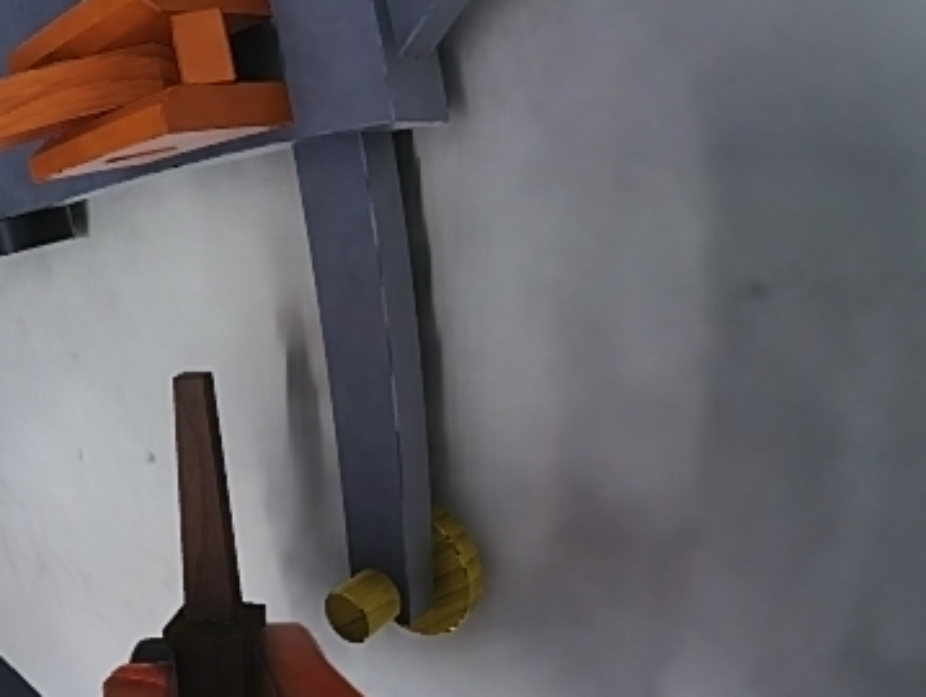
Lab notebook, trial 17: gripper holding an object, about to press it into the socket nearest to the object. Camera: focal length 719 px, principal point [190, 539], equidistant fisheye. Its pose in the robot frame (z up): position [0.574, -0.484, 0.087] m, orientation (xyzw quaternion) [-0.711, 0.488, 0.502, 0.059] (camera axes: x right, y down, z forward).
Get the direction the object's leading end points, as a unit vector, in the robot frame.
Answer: [0.95, 0.29, -0.10]
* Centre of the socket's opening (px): [138, 154]
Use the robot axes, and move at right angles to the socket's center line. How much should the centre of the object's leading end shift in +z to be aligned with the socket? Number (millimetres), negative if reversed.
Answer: 1.4
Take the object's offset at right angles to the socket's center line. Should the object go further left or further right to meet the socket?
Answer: left
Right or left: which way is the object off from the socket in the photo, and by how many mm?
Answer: Right, 0.6 mm
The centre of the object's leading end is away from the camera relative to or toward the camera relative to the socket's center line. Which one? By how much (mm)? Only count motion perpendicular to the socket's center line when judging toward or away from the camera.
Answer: Hard to tell from this view: somewhere between 13.0 mm toward and 4.0 mm away. I'd look again from closer, or from another side.
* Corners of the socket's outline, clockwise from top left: [104, 160], [170, 145], [171, 148], [108, 162]
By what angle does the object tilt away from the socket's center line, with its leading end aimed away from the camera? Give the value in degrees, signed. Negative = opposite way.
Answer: 2
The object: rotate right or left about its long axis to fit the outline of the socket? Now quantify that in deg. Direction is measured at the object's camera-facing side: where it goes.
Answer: Hard to tell from this view: probably between 1 degree right and 31 degrees right. A closer look or another angle would help.
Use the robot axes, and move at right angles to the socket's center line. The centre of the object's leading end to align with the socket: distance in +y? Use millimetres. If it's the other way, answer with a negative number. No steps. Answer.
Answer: -0.9
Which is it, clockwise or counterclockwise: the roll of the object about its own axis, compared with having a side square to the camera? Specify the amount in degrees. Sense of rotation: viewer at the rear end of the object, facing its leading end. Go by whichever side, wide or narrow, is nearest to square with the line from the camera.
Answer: Hard to tell from this view: somewhere between 17 degrees counterclockwise and 48 degrees counterclockwise. A closer look or another angle would help.
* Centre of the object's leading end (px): [192, 373]
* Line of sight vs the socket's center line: 85 degrees
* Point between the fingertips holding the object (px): [217, 673]
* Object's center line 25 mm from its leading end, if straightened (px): [225, 528]
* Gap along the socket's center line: 32.0 mm
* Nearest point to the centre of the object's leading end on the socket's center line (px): [188, 377]
